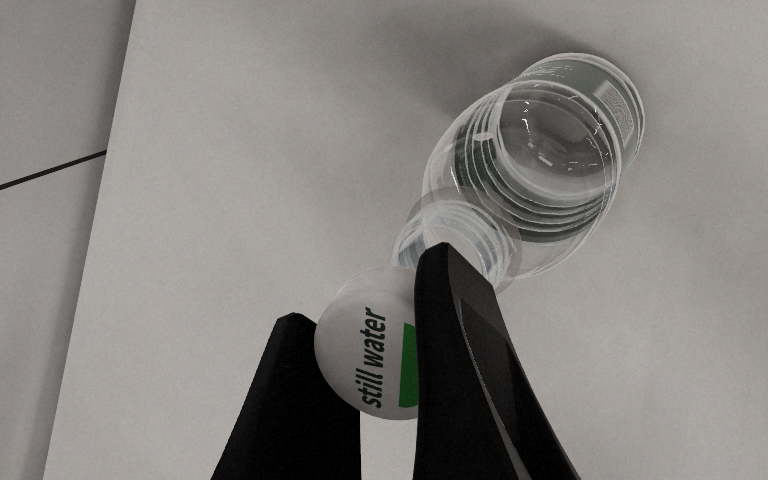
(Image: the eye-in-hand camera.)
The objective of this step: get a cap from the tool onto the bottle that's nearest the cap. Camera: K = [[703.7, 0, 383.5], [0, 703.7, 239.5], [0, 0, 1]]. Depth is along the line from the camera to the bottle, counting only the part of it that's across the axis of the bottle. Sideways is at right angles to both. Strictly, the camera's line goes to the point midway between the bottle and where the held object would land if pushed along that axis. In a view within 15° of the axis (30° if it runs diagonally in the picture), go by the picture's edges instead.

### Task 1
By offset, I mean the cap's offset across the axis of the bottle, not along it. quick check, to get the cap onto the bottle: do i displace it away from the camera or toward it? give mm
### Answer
toward the camera, 4.0 mm
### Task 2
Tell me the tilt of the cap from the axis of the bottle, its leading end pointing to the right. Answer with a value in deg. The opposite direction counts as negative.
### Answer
-6
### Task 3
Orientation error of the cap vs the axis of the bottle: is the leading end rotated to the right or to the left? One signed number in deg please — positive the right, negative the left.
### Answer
-6
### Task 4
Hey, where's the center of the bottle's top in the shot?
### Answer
[437, 271]
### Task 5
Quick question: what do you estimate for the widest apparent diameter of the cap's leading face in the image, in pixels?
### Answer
145 px
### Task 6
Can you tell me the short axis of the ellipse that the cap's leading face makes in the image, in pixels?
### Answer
117 px
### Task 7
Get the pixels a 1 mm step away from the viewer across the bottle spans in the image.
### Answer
3.5
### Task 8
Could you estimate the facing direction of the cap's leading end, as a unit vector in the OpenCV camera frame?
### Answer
[0.32, -0.40, 0.86]
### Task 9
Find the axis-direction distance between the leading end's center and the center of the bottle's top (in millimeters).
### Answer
22.3 mm
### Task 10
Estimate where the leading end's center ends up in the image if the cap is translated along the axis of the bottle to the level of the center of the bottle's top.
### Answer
[435, 288]
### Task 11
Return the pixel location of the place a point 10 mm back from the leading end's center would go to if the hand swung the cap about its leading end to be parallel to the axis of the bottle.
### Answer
[379, 352]
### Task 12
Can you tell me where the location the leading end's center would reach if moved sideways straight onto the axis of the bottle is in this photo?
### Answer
[400, 311]
